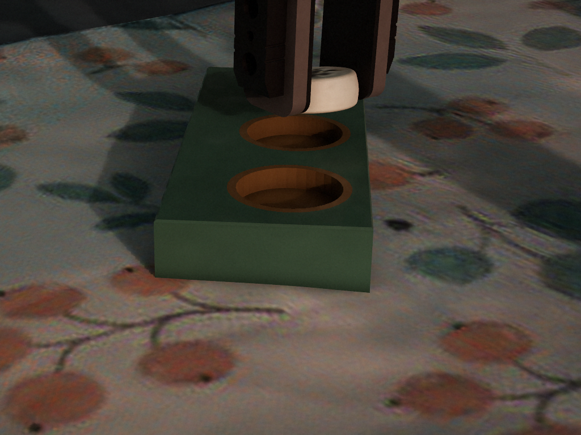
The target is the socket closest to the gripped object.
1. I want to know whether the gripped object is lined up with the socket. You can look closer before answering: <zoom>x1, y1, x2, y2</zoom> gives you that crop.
<zoom>170, 0, 450, 280</zoom>
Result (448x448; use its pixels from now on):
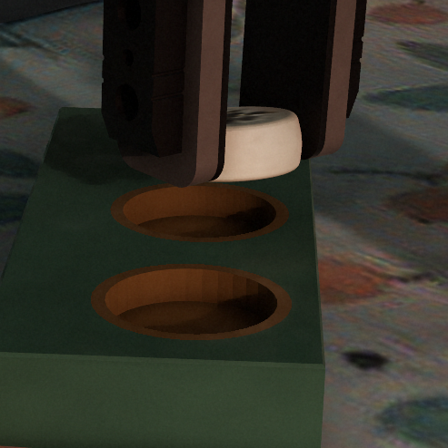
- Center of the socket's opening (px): (199, 210)
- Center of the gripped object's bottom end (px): (235, 170)
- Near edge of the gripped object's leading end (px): (234, 183)
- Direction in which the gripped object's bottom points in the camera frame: [0.06, 0.96, 0.28]
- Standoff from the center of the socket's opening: 9.3 mm
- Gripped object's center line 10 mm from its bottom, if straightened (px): (237, 118)
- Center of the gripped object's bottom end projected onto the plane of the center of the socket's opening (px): (233, 217)

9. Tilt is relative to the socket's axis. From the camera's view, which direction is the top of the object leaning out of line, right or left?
Left

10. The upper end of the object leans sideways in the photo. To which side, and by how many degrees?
Left, 5°

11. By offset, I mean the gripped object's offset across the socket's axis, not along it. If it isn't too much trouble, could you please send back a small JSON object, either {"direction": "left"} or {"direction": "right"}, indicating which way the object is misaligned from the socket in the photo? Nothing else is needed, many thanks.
{"direction": "right"}

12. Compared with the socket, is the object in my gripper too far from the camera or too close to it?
It's too close to the camera.

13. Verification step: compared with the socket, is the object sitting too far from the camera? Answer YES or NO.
NO

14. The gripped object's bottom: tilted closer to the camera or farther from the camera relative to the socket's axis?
Closer

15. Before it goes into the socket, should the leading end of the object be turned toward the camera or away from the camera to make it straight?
away
